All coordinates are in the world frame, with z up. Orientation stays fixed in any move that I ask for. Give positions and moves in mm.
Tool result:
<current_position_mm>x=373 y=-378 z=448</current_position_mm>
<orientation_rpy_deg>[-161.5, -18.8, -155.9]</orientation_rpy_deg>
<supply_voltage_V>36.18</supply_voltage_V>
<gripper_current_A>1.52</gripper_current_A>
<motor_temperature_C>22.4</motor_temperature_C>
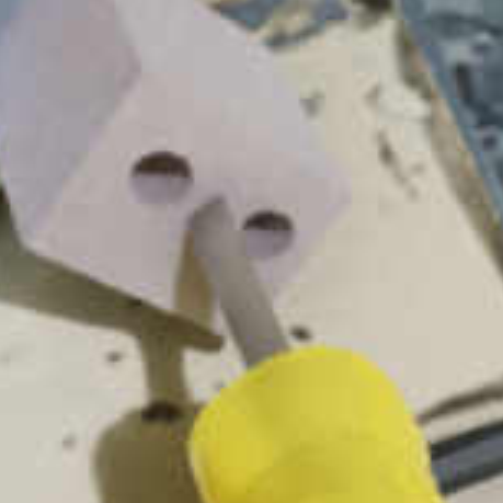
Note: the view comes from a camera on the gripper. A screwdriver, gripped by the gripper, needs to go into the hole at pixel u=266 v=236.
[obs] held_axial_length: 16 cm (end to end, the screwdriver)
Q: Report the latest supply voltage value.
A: 36.18 V
